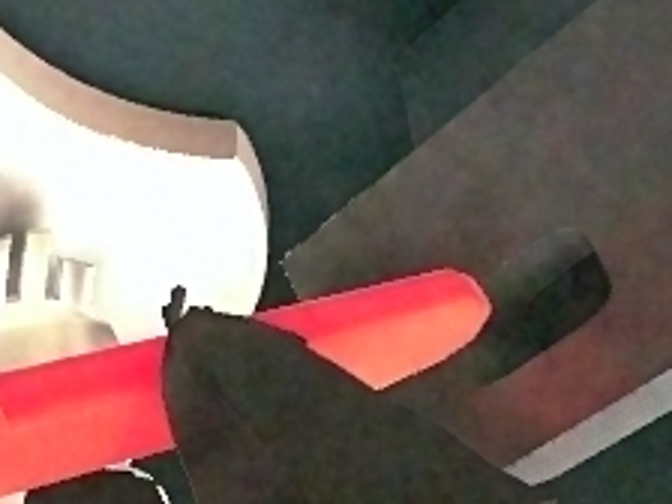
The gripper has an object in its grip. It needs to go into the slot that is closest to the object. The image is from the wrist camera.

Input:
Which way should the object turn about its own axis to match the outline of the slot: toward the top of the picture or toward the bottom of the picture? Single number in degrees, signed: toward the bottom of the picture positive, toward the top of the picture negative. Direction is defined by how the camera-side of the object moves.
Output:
5
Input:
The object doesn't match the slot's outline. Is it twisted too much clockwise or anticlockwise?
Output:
anticlockwise
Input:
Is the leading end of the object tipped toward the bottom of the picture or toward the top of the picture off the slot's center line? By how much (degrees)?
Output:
1° up
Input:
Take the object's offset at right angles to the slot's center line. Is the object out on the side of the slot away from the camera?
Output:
Yes
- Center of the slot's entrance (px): (520, 309)
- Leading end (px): (454, 322)
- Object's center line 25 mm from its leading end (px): (320, 349)
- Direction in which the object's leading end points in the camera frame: [0.60, -0.13, 0.79]
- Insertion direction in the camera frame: [0.61, -0.10, 0.79]
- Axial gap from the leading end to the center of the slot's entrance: 2 mm
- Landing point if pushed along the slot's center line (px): (464, 320)
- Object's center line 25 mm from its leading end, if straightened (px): (317, 343)
